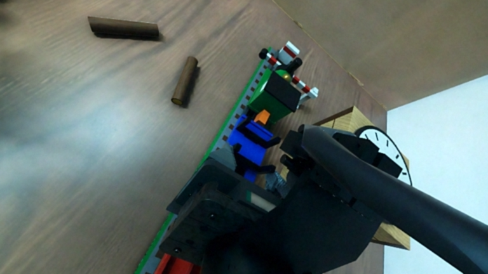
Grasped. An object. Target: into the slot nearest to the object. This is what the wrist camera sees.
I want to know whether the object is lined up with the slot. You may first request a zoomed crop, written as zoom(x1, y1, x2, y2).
zoom(210, 130, 310, 230)
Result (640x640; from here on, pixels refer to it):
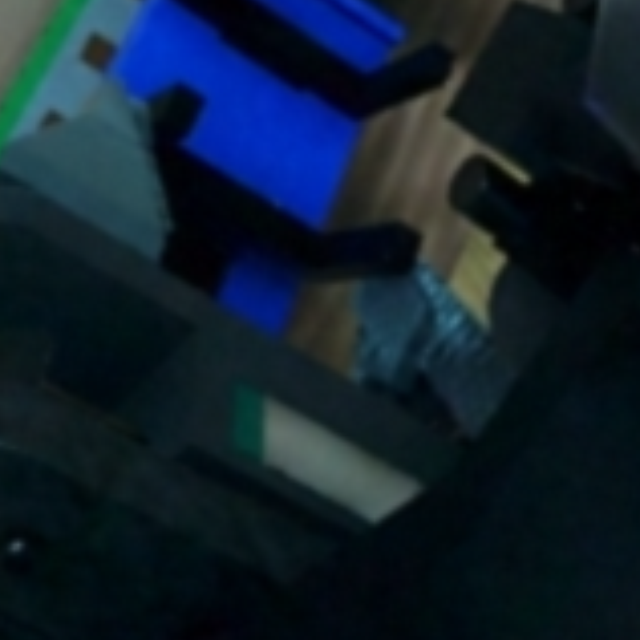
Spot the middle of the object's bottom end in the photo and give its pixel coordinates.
(193, 207)
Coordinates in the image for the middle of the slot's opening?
(178, 250)
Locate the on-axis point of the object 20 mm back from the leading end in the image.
(237, 196)
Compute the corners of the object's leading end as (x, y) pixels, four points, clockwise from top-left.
(162, 168), (238, 214), (224, 246), (146, 200)
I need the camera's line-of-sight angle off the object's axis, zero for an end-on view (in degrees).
26
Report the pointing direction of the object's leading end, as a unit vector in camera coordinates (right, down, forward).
[-0.44, 0.24, 0.87]
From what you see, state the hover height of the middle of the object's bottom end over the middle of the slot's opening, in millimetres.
1.8
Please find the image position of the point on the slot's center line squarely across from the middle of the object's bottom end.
(182, 249)
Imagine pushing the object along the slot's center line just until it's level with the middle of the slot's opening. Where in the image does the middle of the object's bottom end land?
(189, 209)
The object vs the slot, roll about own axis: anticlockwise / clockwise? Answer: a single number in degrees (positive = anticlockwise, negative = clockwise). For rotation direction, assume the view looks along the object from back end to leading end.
1
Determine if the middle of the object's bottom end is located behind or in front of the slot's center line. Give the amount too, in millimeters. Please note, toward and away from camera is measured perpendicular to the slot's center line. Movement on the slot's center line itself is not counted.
5.4 mm behind
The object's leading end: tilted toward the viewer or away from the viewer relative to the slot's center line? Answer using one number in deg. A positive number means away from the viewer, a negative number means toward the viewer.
1
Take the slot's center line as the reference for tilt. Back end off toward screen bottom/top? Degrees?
Toward screen bottom, 3°
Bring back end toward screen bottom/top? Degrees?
Toward screen top, 3°
